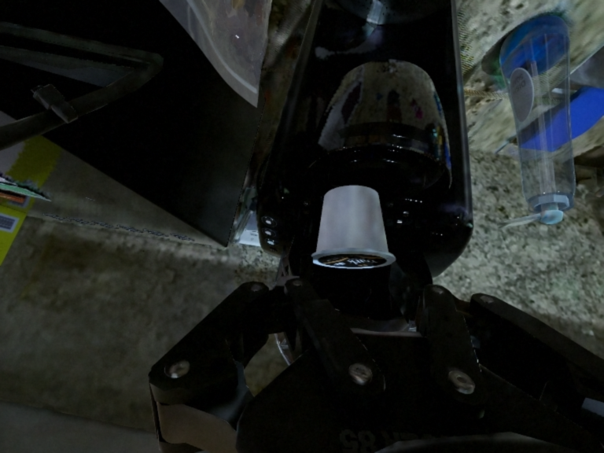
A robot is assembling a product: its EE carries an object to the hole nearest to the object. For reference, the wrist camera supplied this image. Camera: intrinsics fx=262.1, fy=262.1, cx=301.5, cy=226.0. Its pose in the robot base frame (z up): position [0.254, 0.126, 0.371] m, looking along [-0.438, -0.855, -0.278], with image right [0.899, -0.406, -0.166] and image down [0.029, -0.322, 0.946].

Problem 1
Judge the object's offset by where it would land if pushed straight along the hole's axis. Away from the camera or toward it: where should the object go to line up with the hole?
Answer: Away from it

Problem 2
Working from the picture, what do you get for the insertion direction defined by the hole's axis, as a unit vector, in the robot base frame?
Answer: [0.00, 0.00, -1.00]

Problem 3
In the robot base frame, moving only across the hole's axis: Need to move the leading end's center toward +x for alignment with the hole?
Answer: yes

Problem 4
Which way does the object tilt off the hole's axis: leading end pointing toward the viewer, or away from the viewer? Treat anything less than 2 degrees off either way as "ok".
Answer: ok

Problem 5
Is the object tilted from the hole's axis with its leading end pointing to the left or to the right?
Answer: left

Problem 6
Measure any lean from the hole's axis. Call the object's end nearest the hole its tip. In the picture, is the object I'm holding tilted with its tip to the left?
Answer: Yes

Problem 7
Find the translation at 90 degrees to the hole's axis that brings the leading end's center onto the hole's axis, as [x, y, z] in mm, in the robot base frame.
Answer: [12.9, -7.2, 0.0]
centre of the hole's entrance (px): (373, 185)
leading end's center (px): (350, 197)
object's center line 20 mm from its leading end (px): (351, 226)
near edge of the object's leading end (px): (351, 185)
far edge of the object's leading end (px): (350, 208)
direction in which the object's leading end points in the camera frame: [0.05, -0.95, 0.32]

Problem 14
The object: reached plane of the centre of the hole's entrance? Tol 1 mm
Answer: no
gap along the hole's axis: 13 mm
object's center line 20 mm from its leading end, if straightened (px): (347, 226)
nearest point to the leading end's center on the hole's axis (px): (372, 201)
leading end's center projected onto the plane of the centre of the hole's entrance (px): (352, 181)
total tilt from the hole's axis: 7 degrees
